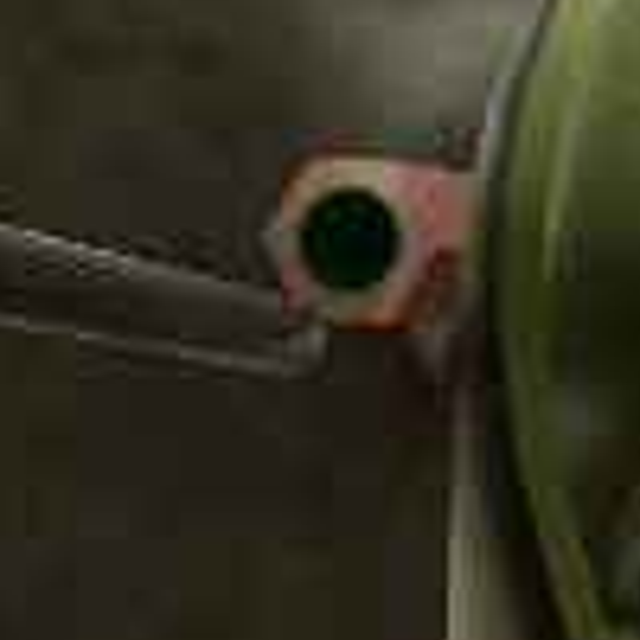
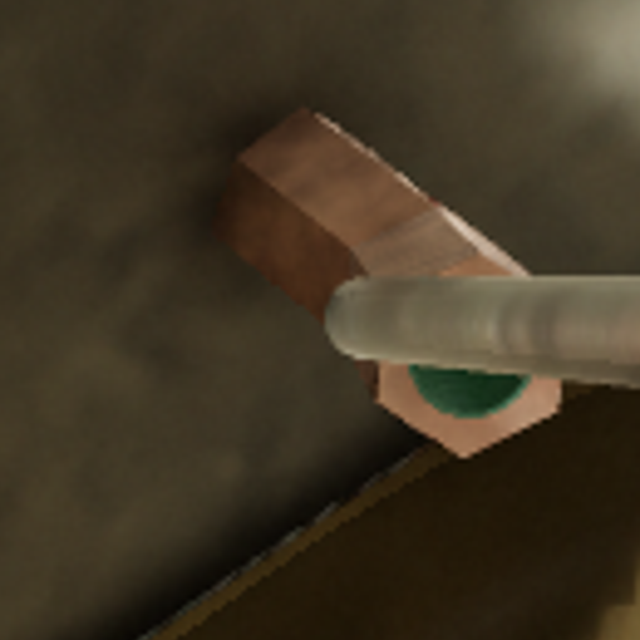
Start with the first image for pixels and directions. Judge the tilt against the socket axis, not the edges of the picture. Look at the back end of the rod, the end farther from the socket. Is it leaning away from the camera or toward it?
Away
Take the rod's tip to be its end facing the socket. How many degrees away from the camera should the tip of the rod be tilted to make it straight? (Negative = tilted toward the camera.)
7.2°
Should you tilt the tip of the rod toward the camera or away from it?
away
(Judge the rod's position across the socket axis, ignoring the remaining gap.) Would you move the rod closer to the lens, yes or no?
Yes
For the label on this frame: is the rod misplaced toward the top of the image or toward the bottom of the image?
Bottom
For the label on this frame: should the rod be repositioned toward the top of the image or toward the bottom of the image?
Top
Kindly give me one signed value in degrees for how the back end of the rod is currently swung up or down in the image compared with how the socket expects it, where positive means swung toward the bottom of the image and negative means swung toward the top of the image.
-9.1°
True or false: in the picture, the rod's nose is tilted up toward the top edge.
False
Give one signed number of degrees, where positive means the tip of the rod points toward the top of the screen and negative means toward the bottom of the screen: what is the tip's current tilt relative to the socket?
-9.1
